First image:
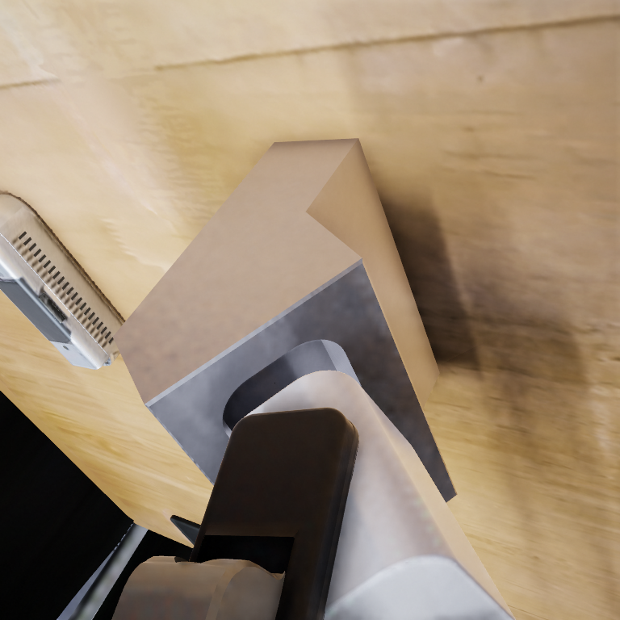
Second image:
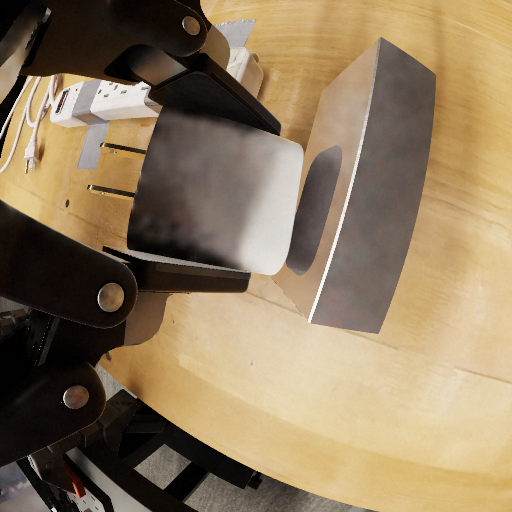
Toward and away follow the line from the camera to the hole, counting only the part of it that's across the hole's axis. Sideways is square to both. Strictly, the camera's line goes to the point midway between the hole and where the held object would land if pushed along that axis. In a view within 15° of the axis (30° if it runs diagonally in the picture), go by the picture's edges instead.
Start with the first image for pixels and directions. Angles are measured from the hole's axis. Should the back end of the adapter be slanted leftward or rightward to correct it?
It should be slanted rightward.
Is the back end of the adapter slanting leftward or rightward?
It slants leftward.
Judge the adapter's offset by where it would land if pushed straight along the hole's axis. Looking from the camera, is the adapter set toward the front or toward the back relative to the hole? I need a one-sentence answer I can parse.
It is set toward the front.
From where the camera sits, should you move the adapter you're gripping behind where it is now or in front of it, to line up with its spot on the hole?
Behind
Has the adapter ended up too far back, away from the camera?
No
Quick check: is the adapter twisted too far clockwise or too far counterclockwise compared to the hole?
counterclockwise
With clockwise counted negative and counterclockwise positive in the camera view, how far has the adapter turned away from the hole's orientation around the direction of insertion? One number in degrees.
+10°
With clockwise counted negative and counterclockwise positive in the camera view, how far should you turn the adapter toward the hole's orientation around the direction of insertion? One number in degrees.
-10°
